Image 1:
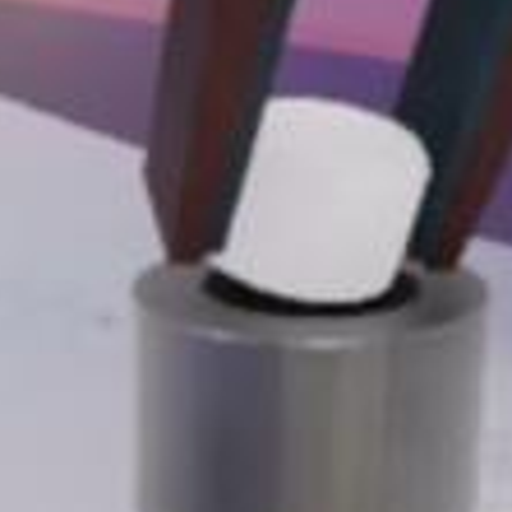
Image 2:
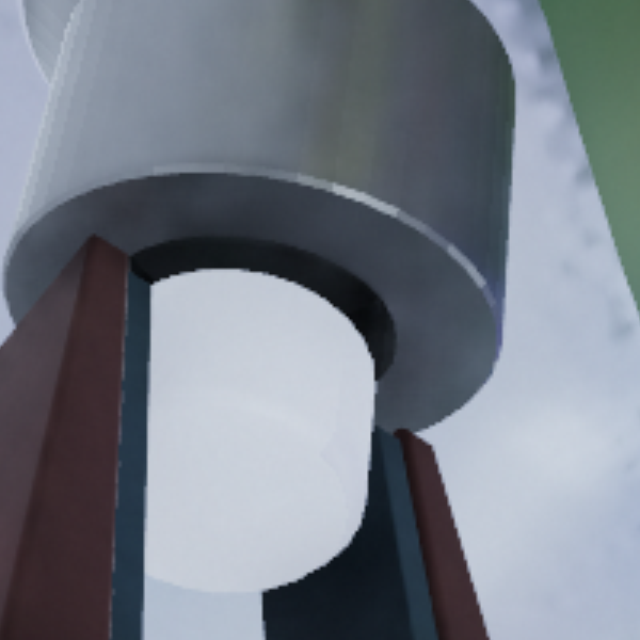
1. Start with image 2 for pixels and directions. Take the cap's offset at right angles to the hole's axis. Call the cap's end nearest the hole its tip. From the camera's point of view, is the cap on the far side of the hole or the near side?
The far side
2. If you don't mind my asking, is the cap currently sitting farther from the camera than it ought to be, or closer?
farther
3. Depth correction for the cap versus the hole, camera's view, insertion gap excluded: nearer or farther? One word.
nearer
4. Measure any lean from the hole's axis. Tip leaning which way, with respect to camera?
Away from the camera.
